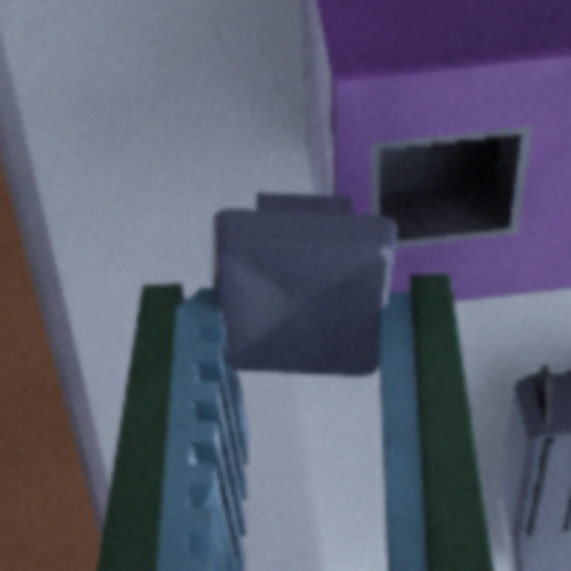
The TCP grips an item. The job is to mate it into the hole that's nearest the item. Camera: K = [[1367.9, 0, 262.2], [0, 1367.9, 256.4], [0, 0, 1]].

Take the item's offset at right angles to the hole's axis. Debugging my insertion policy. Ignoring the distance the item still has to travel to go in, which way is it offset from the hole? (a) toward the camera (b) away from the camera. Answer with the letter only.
a
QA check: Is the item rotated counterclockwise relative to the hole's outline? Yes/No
No
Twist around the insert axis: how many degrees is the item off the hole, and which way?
5°, clockwise
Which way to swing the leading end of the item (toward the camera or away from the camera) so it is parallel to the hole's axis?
Toward
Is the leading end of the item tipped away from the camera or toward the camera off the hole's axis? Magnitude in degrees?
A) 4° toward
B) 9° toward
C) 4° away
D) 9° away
D
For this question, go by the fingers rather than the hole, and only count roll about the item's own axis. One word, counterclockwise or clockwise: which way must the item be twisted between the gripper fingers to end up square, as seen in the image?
counterclockwise
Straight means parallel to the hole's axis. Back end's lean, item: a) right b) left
b
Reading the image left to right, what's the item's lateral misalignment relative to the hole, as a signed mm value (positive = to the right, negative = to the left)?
-14 mm
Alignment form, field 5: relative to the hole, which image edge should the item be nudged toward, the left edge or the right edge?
Right edge
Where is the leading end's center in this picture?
x=302, y=230
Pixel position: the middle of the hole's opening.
x=447, y=190
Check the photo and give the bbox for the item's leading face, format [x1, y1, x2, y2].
[254, 192, 352, 267]
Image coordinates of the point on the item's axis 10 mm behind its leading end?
x=300, y=303
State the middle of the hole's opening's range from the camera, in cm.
13.7 cm
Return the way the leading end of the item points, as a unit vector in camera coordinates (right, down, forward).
[0.04, -0.66, 0.75]
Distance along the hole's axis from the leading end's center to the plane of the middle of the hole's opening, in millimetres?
6 mm
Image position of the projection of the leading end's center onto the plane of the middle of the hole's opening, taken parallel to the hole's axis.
x=295, y=188
